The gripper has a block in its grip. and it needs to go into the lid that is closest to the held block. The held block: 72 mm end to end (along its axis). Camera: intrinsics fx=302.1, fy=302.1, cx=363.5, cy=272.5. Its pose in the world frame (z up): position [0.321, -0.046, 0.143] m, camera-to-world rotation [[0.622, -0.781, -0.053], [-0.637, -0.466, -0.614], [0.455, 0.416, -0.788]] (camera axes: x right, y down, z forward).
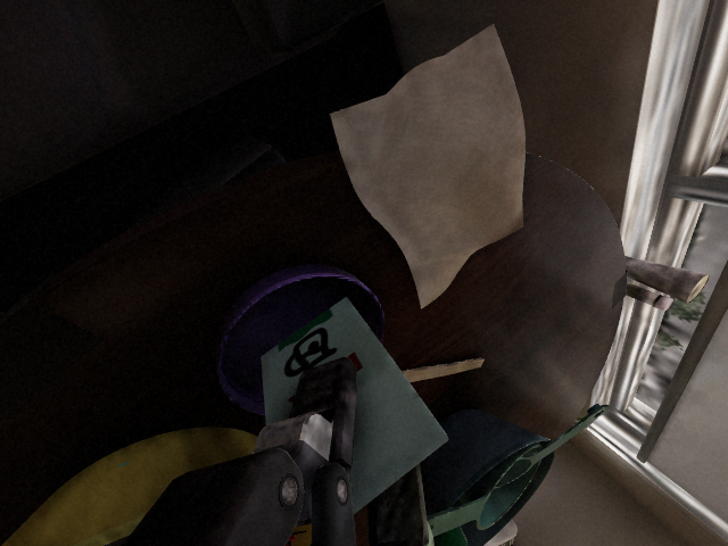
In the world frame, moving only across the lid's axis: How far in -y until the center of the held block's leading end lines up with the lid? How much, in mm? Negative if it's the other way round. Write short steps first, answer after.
Move right ≈ -7.4 mm, along [0.88, -0.48, 0.00]
Move away from the camera ≈ -0.9 mm, along [-0.48, -0.88, 0.00]
y: -7.4 × -0.48 + -0.9 × -0.88 = 4.3 mm
Final answer: -4.3
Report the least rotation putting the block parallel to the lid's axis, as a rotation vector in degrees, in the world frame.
[10, 0, 0]
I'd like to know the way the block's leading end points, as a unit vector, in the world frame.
[0.00, -0.17, -0.99]
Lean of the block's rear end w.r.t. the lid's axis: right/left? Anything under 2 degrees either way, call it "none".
Left
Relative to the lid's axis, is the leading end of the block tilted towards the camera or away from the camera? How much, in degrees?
9 degrees away
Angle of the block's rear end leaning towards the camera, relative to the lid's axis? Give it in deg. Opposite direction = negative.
9
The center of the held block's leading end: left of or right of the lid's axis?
Right
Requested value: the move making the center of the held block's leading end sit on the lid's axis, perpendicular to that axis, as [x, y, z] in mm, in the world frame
[-6.1, 4.3, 0.0]
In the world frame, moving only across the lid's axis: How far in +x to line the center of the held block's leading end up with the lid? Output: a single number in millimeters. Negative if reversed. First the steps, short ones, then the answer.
Move right ≈ -7.4 mm, along [0.88, -0.48, 0.00]
Move away from the camera ≈ -0.9 mm, along [-0.48, -0.88, 0.00]
x: -7.4 × 0.88 + -0.9 × -0.48 = -6.1 mm
Final answer: -6.1
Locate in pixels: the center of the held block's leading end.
(330, 357)
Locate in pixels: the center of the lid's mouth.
(311, 351)
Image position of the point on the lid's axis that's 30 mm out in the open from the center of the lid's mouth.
(331, 390)
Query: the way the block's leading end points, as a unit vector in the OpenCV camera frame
[-0.34, -0.33, 0.88]
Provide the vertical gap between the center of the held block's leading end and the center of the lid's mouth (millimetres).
10.3
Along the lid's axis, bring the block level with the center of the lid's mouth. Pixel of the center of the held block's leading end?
(324, 345)
